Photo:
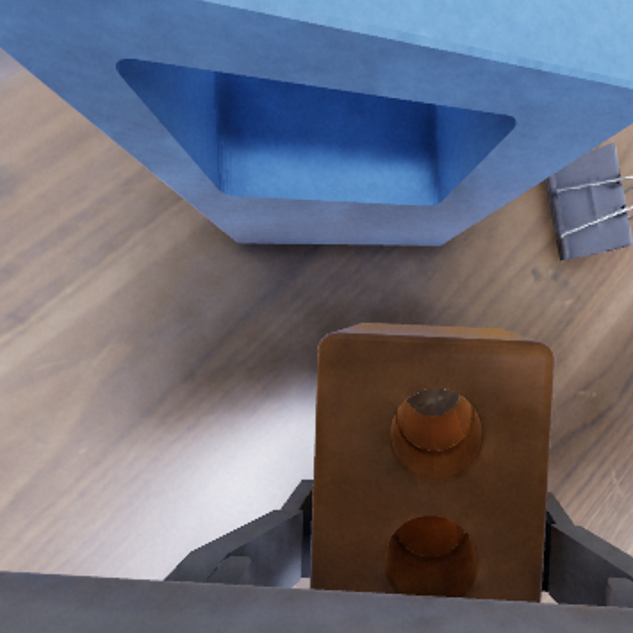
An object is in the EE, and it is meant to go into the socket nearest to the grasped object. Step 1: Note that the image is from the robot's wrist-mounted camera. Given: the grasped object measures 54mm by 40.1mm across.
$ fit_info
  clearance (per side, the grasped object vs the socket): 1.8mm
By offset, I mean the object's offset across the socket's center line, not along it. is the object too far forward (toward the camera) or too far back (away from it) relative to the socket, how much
too far back, 21.0 mm
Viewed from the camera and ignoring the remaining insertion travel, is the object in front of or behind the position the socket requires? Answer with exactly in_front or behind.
behind
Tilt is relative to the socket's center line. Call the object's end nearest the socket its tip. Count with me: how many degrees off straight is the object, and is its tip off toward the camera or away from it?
2 degrees, toward the camera.
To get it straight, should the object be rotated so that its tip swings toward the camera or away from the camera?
Away from the camera
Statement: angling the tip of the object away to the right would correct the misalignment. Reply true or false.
false
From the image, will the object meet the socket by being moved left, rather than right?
Yes
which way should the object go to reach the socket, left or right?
left
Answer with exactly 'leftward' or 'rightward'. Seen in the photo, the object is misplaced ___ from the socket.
rightward
